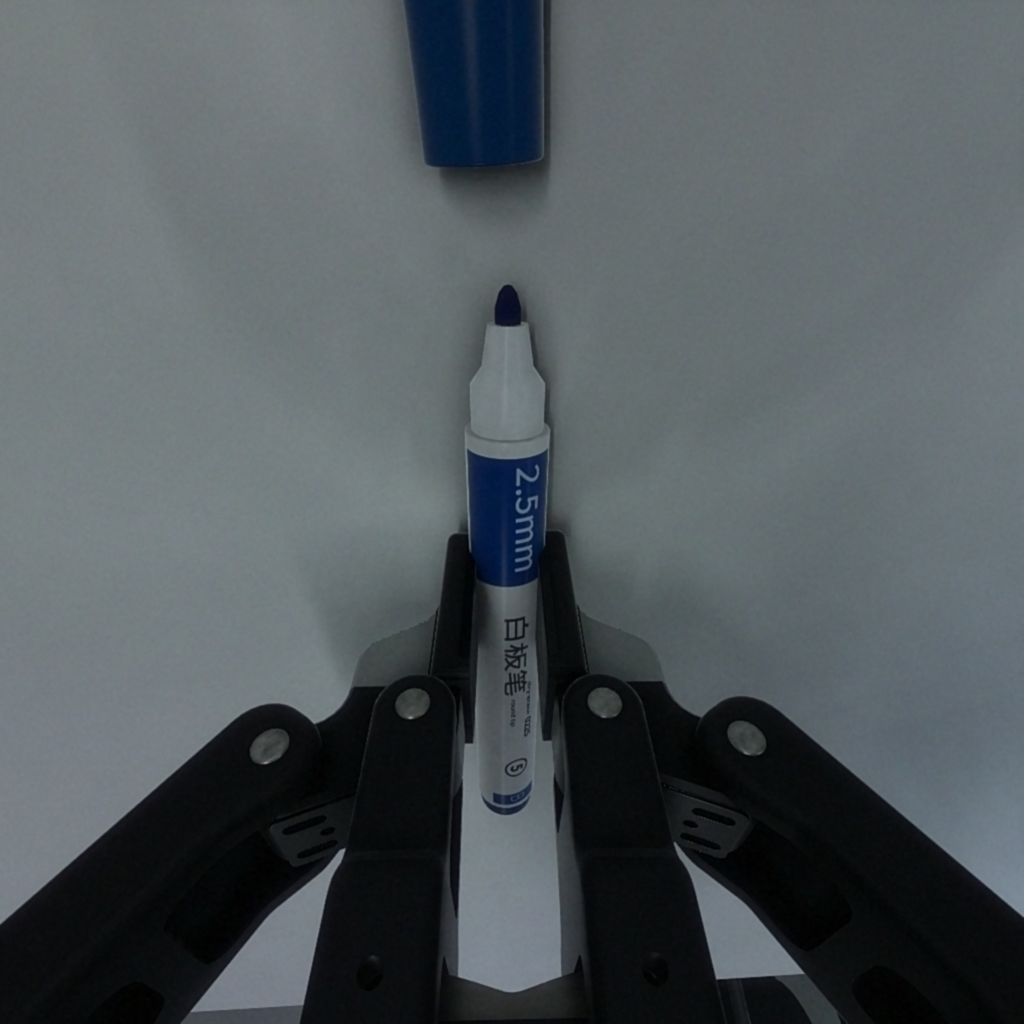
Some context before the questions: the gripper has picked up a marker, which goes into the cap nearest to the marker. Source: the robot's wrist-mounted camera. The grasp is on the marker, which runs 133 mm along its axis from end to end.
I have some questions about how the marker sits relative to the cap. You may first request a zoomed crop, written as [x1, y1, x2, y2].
[280, 70, 740, 530]
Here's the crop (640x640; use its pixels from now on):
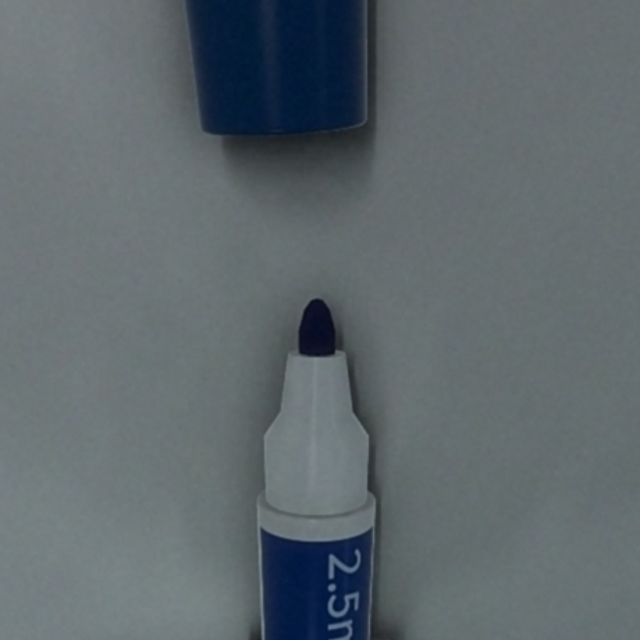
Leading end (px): (317, 298)
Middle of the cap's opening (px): (283, 127)
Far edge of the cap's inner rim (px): (284, 121)
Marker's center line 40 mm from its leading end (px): (315, 604)
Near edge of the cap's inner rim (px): (283, 134)
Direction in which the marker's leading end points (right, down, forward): [0.01, -0.88, -0.48]
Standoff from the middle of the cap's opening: 17 mm
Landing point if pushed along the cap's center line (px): (308, 123)
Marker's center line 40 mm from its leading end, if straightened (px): (330, 579)

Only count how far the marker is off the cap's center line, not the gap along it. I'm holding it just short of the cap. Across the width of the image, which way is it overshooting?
To the right.

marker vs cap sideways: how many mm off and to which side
3 mm, right

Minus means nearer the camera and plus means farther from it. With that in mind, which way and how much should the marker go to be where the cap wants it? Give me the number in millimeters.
-3 mm

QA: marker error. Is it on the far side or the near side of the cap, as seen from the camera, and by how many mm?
Far side, 3 mm

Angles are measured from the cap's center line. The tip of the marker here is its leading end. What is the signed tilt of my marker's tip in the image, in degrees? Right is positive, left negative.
3°

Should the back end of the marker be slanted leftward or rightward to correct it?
It should be slanted rightward.

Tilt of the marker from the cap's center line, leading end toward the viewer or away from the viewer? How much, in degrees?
Away, 10 degrees

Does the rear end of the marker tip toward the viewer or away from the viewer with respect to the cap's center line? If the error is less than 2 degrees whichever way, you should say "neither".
Toward
